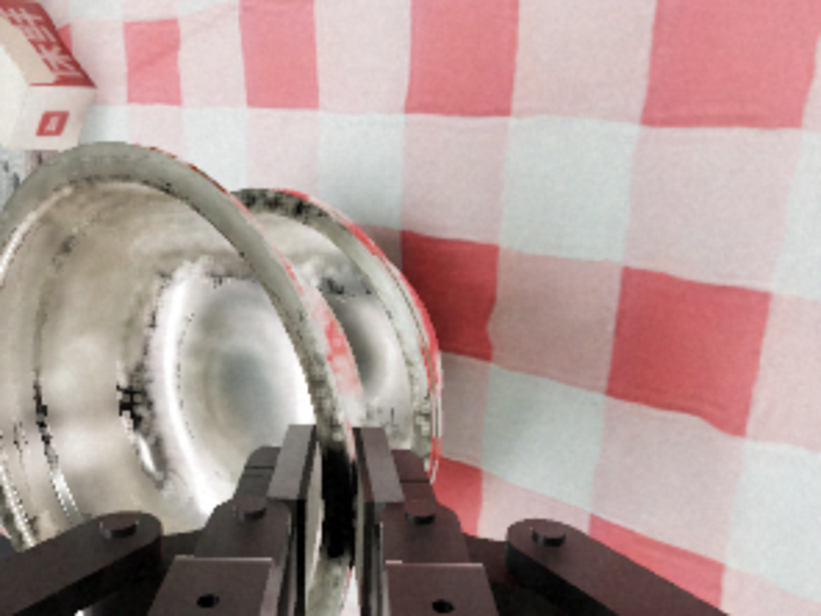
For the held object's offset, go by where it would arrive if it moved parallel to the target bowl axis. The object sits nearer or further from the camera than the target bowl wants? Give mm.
Nearer, 32.8 mm.

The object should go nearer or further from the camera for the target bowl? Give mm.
Further, 32.8 mm.

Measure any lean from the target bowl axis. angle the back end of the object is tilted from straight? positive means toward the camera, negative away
+5°

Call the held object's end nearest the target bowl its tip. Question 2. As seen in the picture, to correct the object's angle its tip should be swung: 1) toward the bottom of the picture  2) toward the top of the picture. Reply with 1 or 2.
2

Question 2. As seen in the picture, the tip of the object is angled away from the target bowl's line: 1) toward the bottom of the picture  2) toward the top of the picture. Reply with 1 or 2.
1
